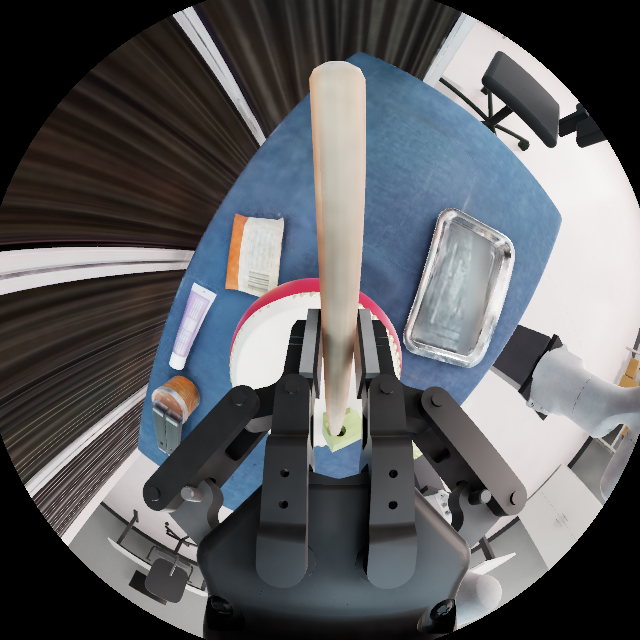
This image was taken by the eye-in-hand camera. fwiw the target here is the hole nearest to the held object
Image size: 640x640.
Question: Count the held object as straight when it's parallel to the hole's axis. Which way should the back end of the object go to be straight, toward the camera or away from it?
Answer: Toward the camera, by 2°.
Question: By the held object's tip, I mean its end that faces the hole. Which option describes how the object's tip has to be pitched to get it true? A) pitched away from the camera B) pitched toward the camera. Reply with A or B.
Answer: A
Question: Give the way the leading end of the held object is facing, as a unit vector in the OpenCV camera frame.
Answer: [0.04, 0.73, 0.68]
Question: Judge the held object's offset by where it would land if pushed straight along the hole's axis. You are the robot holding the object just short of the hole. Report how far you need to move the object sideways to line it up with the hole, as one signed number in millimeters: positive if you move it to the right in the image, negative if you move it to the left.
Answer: +3.7 mm
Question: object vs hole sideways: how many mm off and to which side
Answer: 3.7 mm, left
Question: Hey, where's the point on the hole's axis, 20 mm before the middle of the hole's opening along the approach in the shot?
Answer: x=341, y=423
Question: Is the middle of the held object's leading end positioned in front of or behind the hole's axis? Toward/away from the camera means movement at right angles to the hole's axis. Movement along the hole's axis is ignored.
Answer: In front
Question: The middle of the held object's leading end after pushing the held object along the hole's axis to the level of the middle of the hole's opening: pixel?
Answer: x=334, y=432
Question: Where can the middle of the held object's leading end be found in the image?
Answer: x=335, y=431
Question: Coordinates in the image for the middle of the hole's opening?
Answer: x=339, y=430
